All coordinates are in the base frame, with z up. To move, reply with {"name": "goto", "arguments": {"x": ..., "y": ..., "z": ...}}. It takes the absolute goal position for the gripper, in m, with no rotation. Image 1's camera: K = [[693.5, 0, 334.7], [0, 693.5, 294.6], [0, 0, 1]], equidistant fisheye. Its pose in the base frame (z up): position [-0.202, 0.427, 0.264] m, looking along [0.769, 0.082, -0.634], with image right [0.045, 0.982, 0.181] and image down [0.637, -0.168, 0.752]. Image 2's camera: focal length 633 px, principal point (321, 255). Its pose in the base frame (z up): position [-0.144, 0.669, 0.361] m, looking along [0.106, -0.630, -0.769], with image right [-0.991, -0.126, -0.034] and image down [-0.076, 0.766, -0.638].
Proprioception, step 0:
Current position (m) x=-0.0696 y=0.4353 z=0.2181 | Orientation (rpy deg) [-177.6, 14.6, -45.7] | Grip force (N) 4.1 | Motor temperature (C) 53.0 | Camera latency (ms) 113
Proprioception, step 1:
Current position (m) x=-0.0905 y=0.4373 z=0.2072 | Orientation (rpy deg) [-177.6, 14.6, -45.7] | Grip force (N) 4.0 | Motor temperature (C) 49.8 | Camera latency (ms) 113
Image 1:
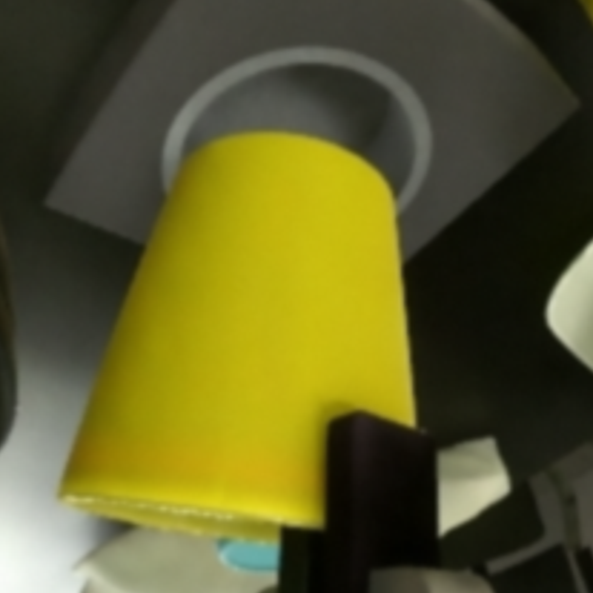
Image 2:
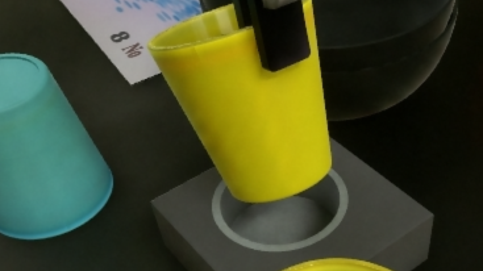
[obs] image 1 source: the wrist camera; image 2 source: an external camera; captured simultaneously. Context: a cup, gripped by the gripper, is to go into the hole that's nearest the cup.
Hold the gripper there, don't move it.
{"name": "goto", "arguments": {"x": -0.0905, "y": 0.4373, "z": 0.2072}}
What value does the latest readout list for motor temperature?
49.8 C
